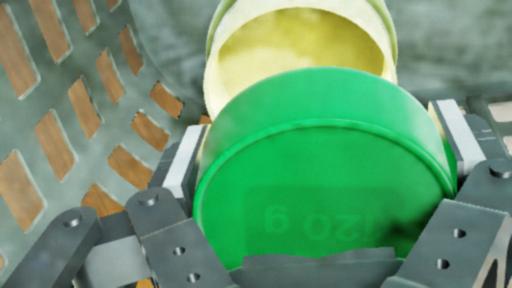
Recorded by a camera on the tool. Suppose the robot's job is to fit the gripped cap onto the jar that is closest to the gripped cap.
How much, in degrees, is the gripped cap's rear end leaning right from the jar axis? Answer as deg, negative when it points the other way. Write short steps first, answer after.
Leading end at x=320, y=172
20 mm back along its center line: x=321, y=221
If it were straight, that would be at x=321, y=219
The difference has a component of 0.6 px right
At about 3.92 px/mm, that's 0.6 / 3.92 = 0.2 mm
Its rear end leans asin(0.2 / 20) = 1° that way, so its leading end points left
Answer: 1
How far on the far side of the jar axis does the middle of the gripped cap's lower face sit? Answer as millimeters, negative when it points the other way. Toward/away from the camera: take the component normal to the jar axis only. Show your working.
Leading end at x=320, y=172, jar at x=298, y=94
Gap along the axis ≈ 27.4 mm
Pushed straight on, it lands at x=318, y=121
Its miss has a component of 26.3 px farther from the camera
Scale that way ≈ 2.65 px/mm
Offset = 26.3 / 2.65 = 9.9 mm
Answer: 9.9
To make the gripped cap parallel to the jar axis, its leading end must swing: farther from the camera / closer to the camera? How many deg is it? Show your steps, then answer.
If it were straight, the gripped cap would be seen about 38° from end-on
It's seen about 39° from end-on
Its rear end leans 39 - 38 = 1° farther from the camera, so its leading end points closer to the camera
Answer: 1 degree farther
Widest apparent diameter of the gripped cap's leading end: 242 px
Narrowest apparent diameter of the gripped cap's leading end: 187 px
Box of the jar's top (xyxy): [204, 1, 396, 170]
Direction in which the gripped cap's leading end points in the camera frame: [0.07, -0.59, 0.80]
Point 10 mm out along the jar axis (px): x=298, y=111
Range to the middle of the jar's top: 17.3 cm
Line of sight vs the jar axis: 30 degrees
